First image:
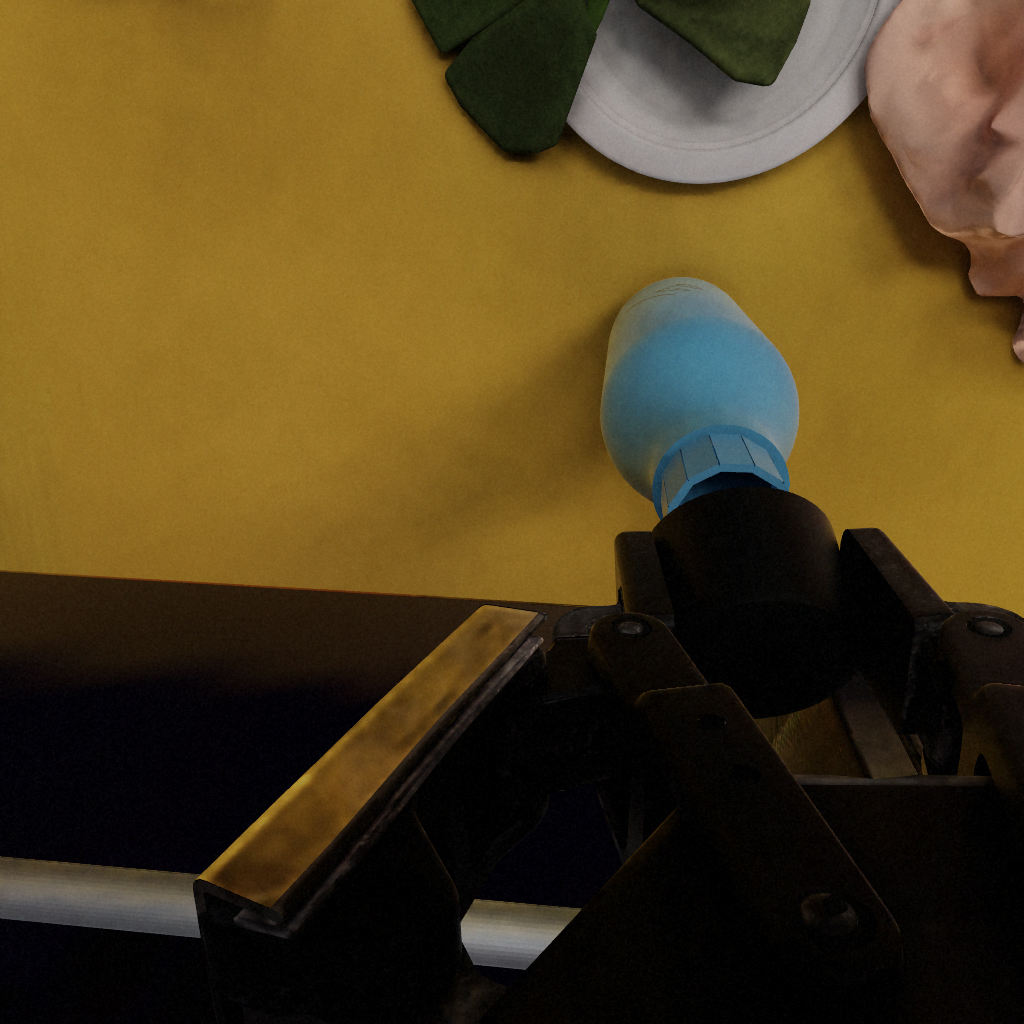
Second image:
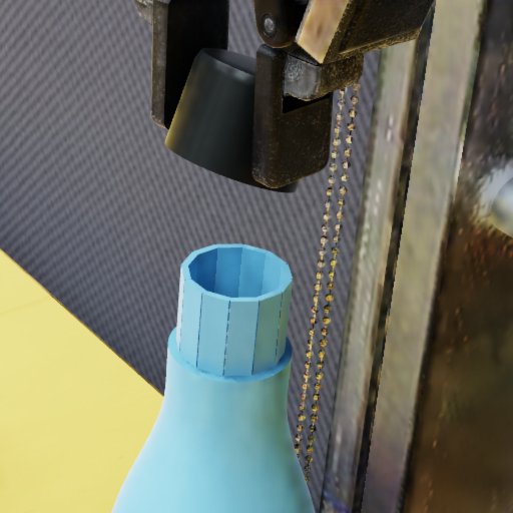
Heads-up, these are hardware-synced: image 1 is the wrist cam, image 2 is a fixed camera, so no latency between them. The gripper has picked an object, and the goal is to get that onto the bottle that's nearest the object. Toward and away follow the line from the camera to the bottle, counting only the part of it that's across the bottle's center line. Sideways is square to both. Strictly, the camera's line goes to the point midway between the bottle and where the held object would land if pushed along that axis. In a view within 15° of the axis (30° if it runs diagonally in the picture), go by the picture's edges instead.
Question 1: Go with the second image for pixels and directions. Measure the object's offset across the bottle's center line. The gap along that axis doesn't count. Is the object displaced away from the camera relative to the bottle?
No
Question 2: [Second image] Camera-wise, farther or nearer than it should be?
Nearer
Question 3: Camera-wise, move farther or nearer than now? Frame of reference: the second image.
Farther
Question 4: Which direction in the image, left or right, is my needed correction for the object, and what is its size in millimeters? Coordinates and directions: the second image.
Right, 4.2 mm
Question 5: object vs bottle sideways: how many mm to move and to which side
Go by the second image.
4.2 mm, right
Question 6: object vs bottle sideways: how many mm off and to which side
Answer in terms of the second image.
4.2 mm, left
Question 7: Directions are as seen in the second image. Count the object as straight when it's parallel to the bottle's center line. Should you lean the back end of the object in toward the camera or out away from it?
toward
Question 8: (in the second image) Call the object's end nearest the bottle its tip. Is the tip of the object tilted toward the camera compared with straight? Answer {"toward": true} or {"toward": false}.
{"toward": true}
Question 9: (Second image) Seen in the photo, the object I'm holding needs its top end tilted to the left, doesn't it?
Yes
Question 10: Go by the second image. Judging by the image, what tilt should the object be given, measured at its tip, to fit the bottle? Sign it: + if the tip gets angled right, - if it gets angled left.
15°
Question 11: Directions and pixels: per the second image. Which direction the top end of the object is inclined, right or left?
It is inclined to the right.
